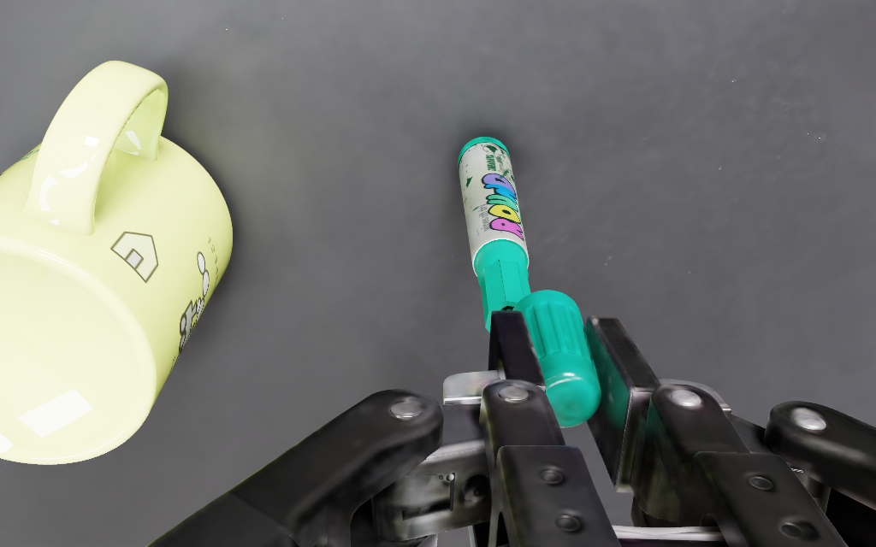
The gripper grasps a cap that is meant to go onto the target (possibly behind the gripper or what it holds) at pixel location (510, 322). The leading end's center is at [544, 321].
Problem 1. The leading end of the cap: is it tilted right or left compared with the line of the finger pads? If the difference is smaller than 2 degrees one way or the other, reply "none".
none
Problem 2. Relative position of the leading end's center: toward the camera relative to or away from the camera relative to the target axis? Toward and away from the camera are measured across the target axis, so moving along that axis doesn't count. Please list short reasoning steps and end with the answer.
Leading end at [544, 321], target at [510, 322]
Gap along the axis ≈ 7.5 mm
Pushed straight on, it lands at [540, 304]
Its miss has a component of 11.7 px toward the camera
Scale that way ≈ 3.32 px/mm
Offset = 11.7 / 3.32 = 3.5 mm
Final answer: Toward
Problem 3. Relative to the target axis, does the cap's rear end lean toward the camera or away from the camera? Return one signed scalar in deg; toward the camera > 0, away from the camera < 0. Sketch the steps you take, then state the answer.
If it were straight, the cap would be seen about 34° from end-on
It's seen about 32° from end-on
Its rear end leans 34 - 32 = 2° toward the camera, so its leading end points away from the camera
Final answer: 2
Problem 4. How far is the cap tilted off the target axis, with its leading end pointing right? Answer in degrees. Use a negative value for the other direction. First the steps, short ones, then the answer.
Leading end at [544, 321]
30 mm back along its center line: [563, 395]
If it were straight, that would be at [563, 401]
The difference has a component of 1.3 px right
At about 4.92 px/mm, that's 1.3 / 4.92 = 0.3 mm
Its rear end leans asin(0.3 / 30) = 1° that way, so its leading end points left
Final answer: -1
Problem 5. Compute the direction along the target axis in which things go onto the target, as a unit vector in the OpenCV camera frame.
[-0.01, -0.49, 0.87]
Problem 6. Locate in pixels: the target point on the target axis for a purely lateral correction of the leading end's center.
[513, 339]
